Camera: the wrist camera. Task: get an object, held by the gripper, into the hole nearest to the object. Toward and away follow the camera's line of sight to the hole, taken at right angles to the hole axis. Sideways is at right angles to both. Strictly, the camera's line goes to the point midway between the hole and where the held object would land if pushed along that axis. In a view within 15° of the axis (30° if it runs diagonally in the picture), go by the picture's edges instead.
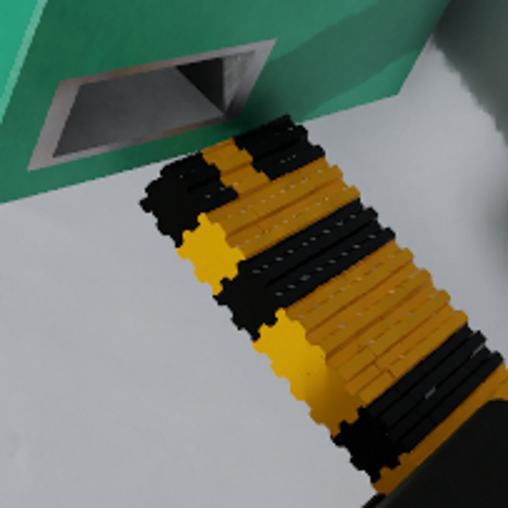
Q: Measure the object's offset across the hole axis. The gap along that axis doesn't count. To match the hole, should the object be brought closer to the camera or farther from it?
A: Closer

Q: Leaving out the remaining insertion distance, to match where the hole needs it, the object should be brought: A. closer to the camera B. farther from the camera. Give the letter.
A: A

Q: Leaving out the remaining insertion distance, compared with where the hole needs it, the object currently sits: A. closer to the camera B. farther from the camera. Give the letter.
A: B

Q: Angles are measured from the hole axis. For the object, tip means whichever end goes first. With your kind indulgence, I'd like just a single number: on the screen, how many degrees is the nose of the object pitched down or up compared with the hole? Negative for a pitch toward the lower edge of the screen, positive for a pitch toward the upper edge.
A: +7°

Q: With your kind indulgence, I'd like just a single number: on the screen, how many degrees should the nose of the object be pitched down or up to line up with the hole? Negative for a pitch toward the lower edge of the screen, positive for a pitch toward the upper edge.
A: -7°

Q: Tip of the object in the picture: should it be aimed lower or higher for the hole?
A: lower

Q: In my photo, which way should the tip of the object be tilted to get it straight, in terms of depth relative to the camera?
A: Away from the camera
